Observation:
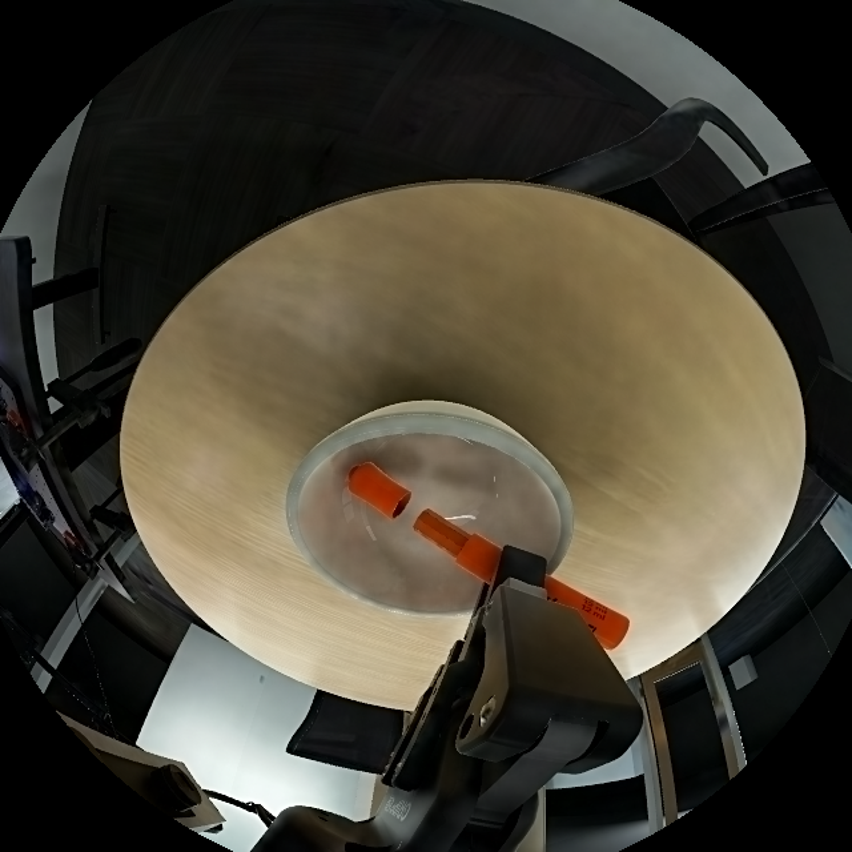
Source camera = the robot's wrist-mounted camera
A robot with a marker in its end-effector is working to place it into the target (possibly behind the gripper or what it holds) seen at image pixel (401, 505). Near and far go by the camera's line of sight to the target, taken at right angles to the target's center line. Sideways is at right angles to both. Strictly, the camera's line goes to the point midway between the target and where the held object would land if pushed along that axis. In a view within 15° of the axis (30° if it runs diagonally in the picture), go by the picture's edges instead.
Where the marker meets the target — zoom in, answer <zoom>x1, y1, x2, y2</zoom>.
<zoom>370, 440, 510, 580</zoom>
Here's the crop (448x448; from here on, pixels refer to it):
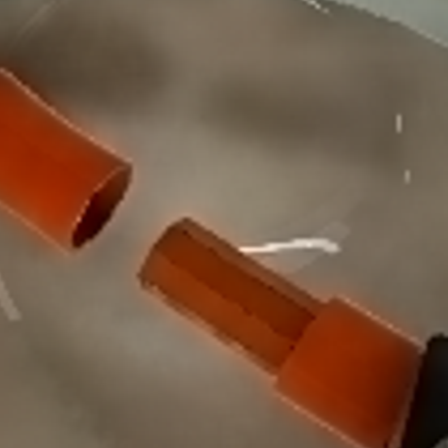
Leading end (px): [164, 252]
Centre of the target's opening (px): [100, 208]
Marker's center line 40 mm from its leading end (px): [378, 389]
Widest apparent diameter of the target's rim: 93 px
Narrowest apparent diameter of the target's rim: 24 px
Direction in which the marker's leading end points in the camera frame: [-0.79, -0.43, 0.44]
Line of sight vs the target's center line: 75.0°
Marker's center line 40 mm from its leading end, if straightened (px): [379, 388]
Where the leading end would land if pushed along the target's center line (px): [105, 212]

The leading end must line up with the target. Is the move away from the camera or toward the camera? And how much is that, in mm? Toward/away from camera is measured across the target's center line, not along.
Can't tell exactly from this view: probably between 6.0 mm toward and 5.0 mm away. I'd look again from closer, or from another side.

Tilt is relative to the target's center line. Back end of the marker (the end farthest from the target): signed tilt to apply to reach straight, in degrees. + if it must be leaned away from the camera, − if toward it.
7.3°

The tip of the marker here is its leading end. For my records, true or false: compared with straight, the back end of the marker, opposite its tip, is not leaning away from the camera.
True
